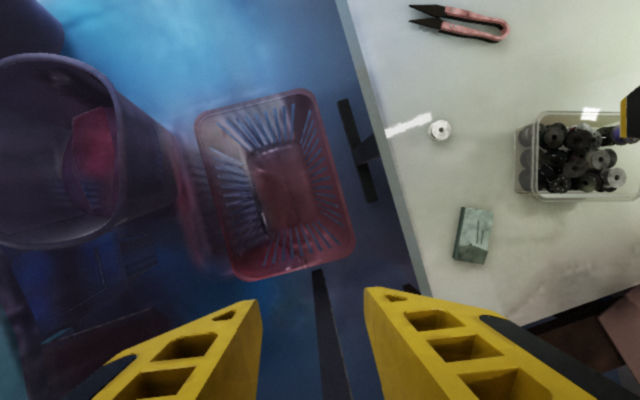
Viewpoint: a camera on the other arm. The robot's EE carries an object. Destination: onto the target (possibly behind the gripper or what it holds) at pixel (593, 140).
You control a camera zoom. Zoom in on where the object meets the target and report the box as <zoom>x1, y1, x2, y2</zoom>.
<zoom>540, 100, 640, 200</zoom>
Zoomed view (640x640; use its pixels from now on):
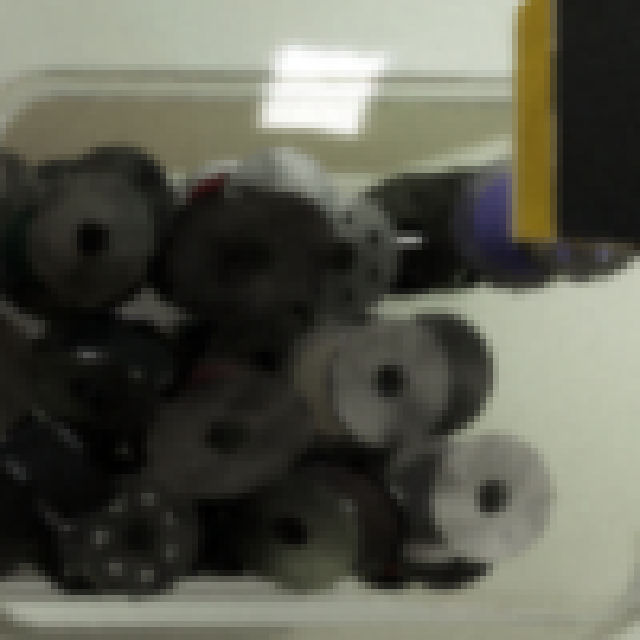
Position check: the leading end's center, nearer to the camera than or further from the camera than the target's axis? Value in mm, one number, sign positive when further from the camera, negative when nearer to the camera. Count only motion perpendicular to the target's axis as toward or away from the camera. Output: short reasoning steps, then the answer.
Leading end at [520, 222], target at [342, 256]
Gap along the axis ≈ 29.7 mm
Pushed straight on, it lands at [313, 259]
Its miss has a component of 29.2 px nearer to the camera
Scale that way ≈ 5.55 px/mm
Offset = 29.2 / 5.55 = 5.3 mm
Answer: -5.3
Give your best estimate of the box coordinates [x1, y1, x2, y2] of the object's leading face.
[450, 154, 590, 291]
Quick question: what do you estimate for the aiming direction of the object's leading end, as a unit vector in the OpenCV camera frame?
[0.02, -0.03, 1.00]
